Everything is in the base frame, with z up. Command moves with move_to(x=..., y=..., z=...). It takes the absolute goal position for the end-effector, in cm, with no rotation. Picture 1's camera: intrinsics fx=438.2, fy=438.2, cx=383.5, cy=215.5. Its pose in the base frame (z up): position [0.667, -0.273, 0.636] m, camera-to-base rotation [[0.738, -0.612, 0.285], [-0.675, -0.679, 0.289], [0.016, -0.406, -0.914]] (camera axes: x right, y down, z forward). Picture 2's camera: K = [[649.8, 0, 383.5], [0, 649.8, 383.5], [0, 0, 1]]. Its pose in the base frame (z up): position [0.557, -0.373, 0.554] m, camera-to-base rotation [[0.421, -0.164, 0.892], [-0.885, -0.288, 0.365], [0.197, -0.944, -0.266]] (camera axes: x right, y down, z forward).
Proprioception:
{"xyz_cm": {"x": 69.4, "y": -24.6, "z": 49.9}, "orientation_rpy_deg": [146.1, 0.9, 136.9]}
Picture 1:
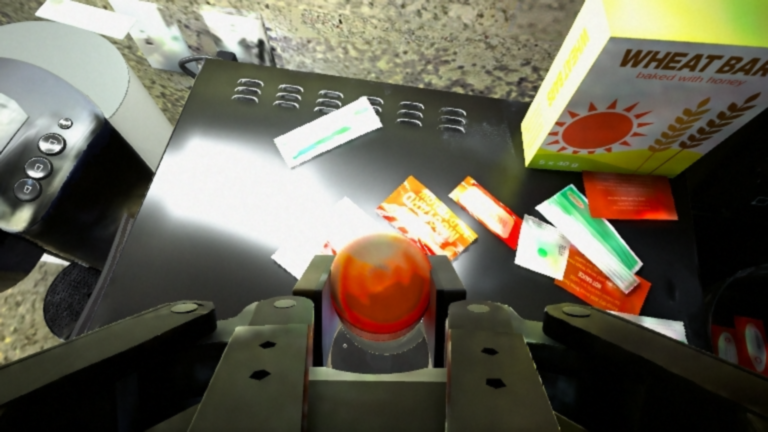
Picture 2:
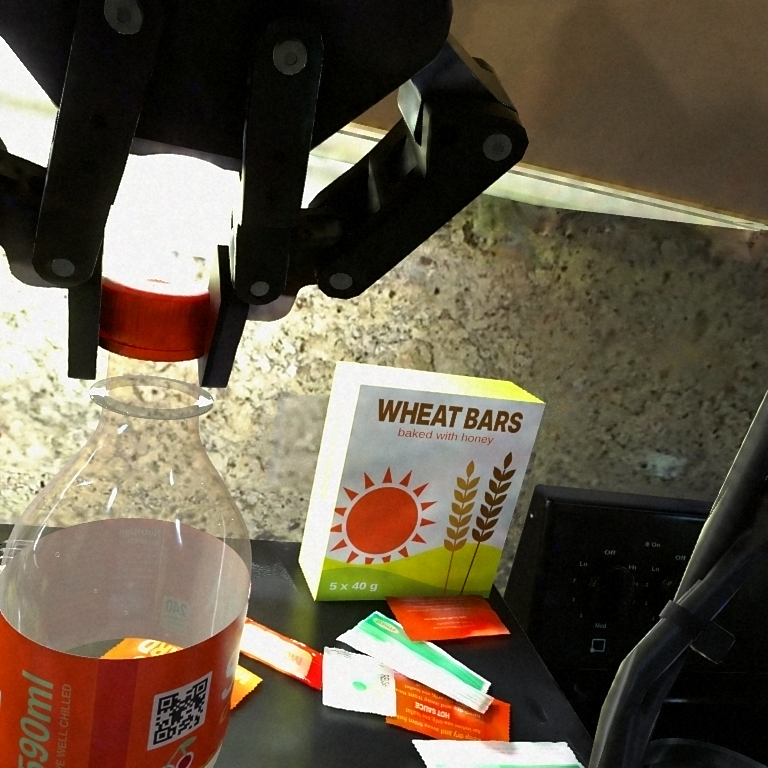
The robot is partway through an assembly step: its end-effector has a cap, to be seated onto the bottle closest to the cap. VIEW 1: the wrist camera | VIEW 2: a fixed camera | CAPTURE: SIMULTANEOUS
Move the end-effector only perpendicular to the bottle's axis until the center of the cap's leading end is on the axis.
move_to(x=69.5, y=-24.7, z=49.9)
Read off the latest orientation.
[146.1, 0.9, 136.9]
